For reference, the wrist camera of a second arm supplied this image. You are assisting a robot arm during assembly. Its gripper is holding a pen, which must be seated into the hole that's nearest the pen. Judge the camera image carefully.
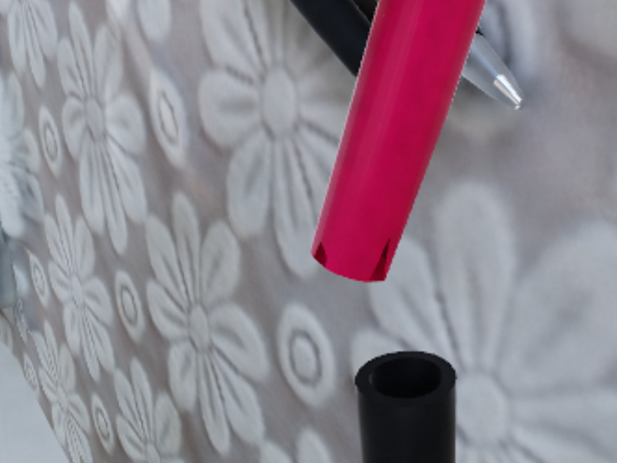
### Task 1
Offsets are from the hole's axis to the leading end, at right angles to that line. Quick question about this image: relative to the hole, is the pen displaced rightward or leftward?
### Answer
It's displaced leftward.
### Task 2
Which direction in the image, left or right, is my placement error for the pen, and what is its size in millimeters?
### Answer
Left, 4.6 mm
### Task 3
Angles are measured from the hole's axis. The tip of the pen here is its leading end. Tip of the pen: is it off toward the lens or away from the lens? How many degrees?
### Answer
Away from the lens, 3°
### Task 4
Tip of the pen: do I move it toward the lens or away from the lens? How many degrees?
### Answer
Toward the lens, 3°
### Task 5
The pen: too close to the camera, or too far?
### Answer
Too close
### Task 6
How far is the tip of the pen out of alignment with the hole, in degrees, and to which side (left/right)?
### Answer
19 degrees, left
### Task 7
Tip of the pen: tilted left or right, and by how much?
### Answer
Left by 19°
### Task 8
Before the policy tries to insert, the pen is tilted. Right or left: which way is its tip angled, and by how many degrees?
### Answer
Left, 19 degrees
